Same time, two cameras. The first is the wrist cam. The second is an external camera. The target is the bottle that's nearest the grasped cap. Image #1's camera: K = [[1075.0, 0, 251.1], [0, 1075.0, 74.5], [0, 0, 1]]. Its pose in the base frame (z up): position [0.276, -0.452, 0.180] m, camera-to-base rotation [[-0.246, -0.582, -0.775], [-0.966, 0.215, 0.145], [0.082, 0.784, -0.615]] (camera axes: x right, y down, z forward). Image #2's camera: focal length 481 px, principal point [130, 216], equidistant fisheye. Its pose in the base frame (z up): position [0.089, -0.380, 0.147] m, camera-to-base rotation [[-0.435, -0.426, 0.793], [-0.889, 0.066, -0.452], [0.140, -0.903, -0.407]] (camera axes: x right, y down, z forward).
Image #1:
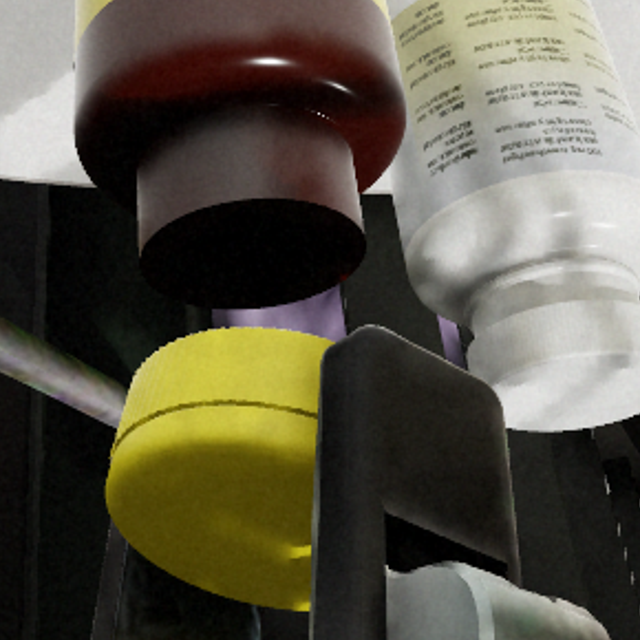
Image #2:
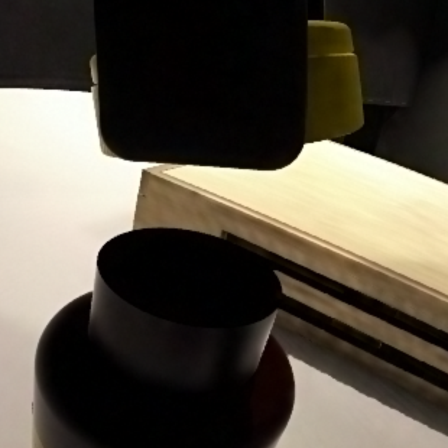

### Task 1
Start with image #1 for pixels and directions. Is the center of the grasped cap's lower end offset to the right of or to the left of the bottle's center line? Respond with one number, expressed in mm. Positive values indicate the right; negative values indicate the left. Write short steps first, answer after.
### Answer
Leading end at [283, 425], bottle at [253, 258]
Gap along the axis ≈ 24.1 mm
Pushed straight on, it lands at [266, 257]
Its miss has a component of 13.1 px to the right
Scale that way ≈ 7.11 px/mm
Offset = 13.1 / 7.11 = 1.8 mm
Answer: 1.8

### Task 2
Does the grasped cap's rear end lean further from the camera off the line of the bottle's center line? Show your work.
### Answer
If it were straight, the grasped cap would be seen about 70° from end-on
It's seen about 58° from end-on
Its rear end leans 70 - 58 = 12° nearer to the camera, so its leading end points further from the camera
Answer: No

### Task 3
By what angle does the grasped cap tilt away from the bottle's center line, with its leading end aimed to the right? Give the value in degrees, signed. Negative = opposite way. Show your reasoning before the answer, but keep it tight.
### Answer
Leading end at [283, 425]
10 mm back along its center line: [270, 498]
If it were straight, that would be at [292, 507]
The difference has a component of 20.1 px to the left
At about 8.3 px/mm, that's 20.1 / 8.3 = 2.4 mm
Its rear end leans asin(2.4 / 10) = 14° that way, so its leading end points to the right
Answer: 14
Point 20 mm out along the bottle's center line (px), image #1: [266, 396]
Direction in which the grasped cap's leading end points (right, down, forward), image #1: [0.17, -0.63, 0.76]
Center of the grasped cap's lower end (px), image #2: [231, 132]
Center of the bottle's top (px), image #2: [191, 270]
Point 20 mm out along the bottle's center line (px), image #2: [216, 157]
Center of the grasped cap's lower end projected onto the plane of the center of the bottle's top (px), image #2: [201, 269]

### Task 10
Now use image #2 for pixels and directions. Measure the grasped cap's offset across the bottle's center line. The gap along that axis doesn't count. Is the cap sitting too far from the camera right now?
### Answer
Yes
